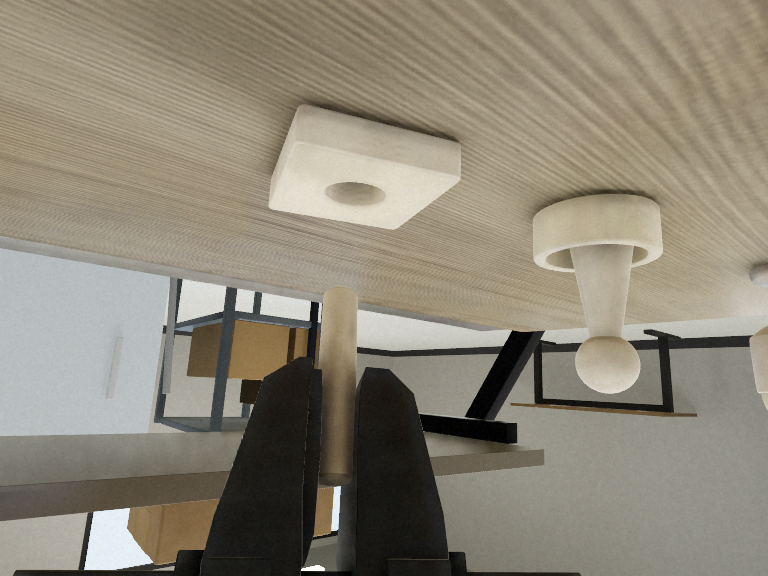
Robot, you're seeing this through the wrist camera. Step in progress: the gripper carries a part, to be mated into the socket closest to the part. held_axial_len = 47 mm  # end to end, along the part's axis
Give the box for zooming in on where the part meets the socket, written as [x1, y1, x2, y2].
[180, 120, 560, 500]
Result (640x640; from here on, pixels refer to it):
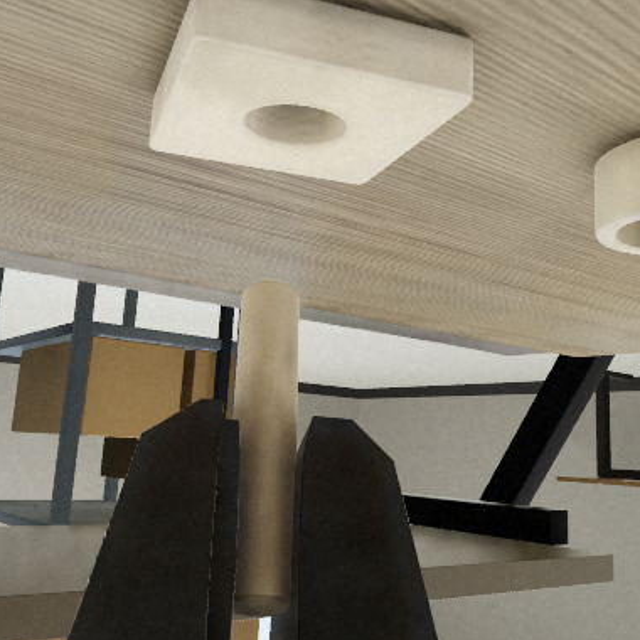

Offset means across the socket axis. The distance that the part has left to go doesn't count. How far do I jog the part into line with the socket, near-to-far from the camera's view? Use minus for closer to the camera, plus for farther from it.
+4.2 mm

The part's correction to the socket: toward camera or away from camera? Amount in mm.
Away from camera, 4.2 mm.

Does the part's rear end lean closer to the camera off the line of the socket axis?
yes

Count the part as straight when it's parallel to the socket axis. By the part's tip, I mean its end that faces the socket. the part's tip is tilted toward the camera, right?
no
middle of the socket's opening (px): [295, 128]
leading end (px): [270, 295]
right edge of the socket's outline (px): [347, 132]
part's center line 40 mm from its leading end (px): [258, 553]

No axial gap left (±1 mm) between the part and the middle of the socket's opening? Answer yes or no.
no
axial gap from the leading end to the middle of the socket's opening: 29.8 mm
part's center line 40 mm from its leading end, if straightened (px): [252, 565]
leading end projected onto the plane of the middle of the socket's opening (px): [283, 117]
